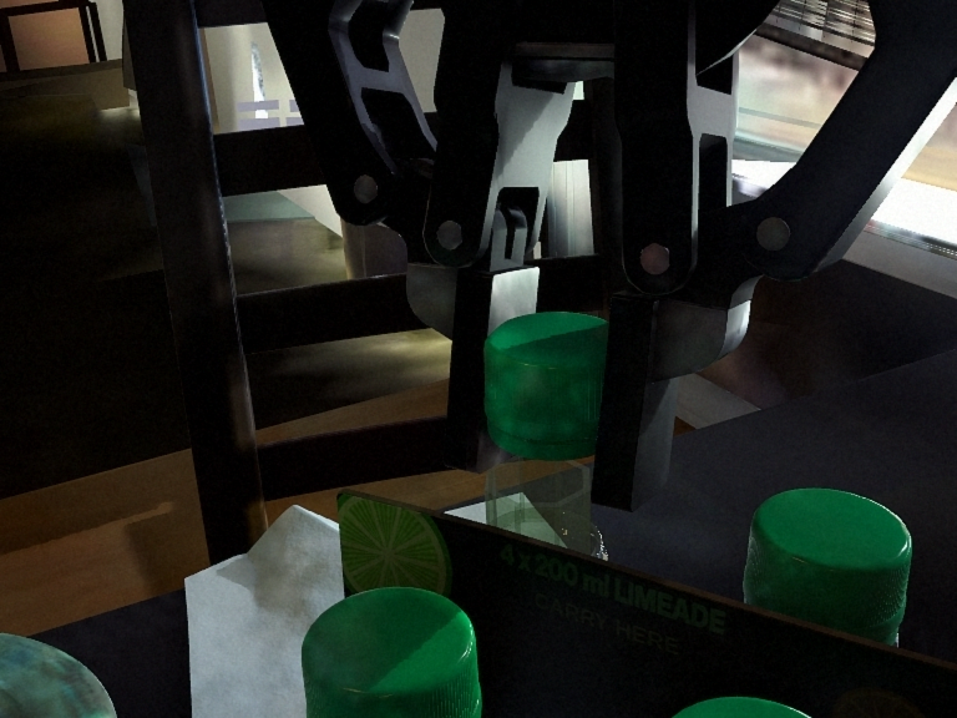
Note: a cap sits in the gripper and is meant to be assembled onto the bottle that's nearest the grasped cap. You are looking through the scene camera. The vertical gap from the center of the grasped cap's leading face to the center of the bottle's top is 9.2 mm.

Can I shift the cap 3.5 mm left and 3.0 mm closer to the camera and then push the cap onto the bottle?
Yes. It's already straight, so go ahead.
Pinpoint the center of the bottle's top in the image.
(537, 479)
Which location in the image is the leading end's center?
(555, 427)
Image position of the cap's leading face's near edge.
(556, 461)
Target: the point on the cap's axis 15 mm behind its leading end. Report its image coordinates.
(554, 353)
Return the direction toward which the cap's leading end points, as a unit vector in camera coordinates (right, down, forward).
[0.04, 0.91, 0.42]
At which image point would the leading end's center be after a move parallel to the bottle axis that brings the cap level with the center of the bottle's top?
(556, 470)
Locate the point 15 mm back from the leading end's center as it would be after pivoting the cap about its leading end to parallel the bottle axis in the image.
(554, 353)
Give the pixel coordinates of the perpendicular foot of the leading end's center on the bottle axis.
(536, 435)
